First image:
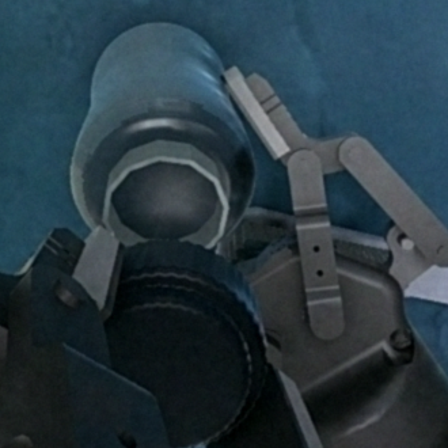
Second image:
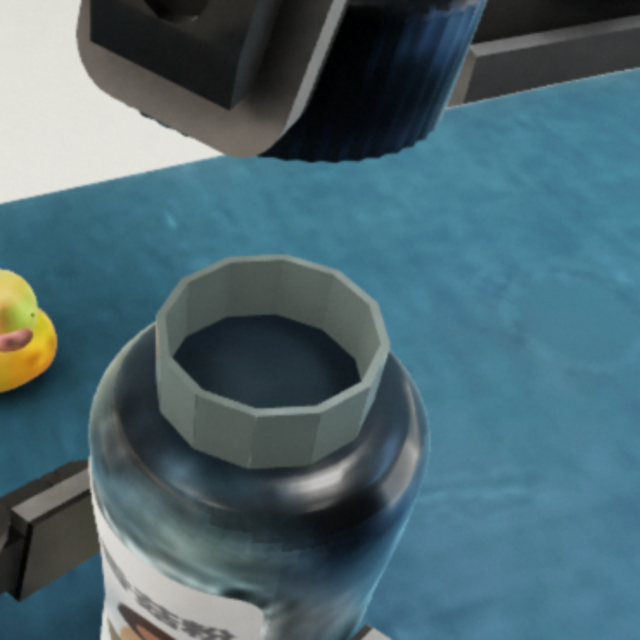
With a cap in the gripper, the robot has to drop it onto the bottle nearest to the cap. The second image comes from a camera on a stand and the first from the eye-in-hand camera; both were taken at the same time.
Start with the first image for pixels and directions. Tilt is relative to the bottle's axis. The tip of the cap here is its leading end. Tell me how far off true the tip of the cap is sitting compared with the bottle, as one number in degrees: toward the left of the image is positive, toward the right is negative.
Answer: -4.6°
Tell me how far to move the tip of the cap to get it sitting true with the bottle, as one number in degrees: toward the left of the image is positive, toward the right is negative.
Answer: 4.6°
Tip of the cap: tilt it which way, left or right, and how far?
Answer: 4.6° to the left
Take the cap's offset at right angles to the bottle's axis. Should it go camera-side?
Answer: Yes.
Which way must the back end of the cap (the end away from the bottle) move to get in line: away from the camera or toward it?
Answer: Away from the camera
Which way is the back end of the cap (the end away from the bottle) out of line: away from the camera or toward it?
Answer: Toward it
